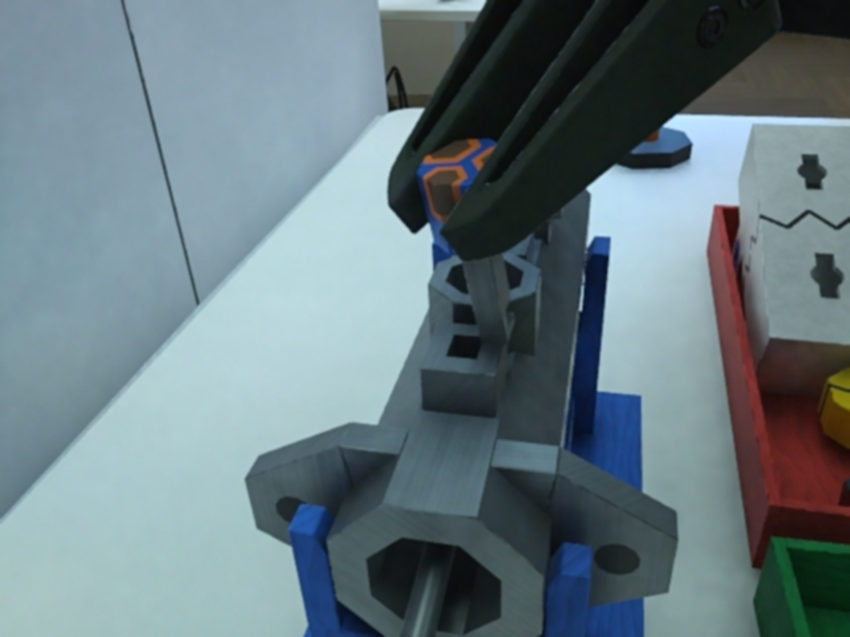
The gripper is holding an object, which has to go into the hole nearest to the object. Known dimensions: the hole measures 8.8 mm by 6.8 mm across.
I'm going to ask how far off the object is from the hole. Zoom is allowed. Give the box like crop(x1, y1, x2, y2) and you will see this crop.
crop(410, 230, 580, 400)
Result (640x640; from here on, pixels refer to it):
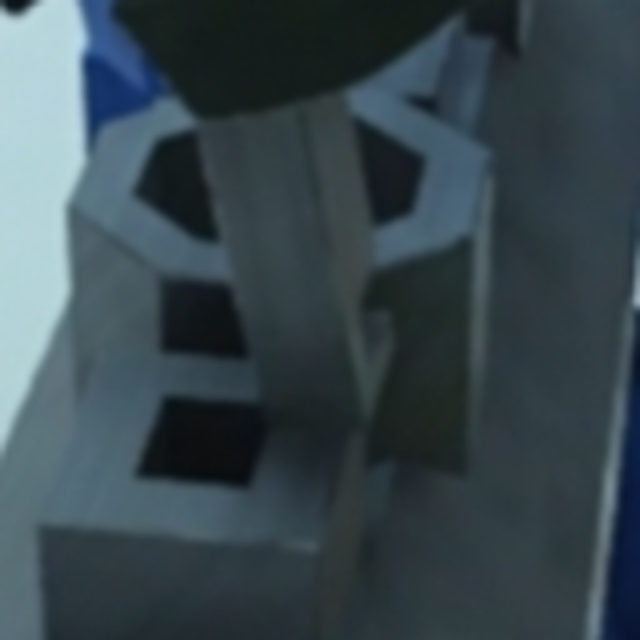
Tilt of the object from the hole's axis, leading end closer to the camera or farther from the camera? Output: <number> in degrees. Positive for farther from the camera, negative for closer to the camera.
8
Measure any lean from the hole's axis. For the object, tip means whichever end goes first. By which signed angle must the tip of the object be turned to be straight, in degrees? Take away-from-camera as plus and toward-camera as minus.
-8°
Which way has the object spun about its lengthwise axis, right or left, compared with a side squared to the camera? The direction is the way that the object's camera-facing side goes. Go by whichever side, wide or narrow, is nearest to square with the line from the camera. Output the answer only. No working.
Left
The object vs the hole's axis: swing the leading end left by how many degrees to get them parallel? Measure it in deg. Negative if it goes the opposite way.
9
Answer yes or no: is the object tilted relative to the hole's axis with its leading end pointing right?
Yes
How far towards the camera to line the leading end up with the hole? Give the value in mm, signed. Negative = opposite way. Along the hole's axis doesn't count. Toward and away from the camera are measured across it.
3
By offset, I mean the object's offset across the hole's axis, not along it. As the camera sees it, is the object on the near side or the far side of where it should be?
the far side
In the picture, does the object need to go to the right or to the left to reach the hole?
It needs to go to the left.
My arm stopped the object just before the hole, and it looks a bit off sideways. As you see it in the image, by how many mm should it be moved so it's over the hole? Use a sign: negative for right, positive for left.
+7 mm
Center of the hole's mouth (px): (205, 440)
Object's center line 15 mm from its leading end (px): (288, 182)
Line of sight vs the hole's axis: 56°
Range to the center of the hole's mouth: 16.0 cm
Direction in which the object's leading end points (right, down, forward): [0.22, 0.75, 0.62]
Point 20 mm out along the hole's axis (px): (198, 131)
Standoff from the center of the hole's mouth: 2 mm
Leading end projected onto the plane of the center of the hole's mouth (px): (330, 411)
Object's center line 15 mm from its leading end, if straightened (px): (332, 157)
